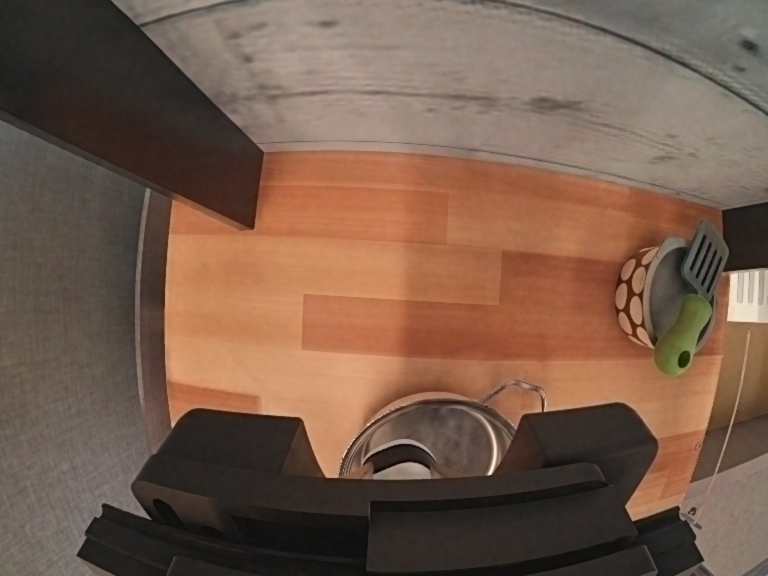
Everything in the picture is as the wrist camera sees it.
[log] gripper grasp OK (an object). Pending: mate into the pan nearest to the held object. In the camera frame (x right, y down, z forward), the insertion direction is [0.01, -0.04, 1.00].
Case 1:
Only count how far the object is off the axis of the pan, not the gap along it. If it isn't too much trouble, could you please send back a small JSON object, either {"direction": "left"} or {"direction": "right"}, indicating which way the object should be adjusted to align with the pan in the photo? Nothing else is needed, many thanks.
{"direction": "right"}
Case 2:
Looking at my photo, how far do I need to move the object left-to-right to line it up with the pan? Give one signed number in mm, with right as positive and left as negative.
+16.6 mm
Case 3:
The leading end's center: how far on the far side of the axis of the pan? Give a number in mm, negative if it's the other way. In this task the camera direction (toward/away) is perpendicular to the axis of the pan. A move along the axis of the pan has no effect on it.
-15.3
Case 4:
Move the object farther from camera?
Yes
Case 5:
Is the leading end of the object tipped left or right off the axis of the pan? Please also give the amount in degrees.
left, 1 degree
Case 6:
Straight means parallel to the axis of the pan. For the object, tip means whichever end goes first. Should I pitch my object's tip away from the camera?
No.
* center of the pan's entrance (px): (436, 488)
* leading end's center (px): (399, 469)
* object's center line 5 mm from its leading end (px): (399, 474)
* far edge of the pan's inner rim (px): (443, 553)
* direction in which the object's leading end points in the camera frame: [0.01, 0.02, 1.00]
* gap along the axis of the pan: 2.0 mm
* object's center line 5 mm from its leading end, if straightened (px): (399, 475)
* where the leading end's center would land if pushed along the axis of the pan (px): (399, 467)
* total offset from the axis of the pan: 22.6 mm
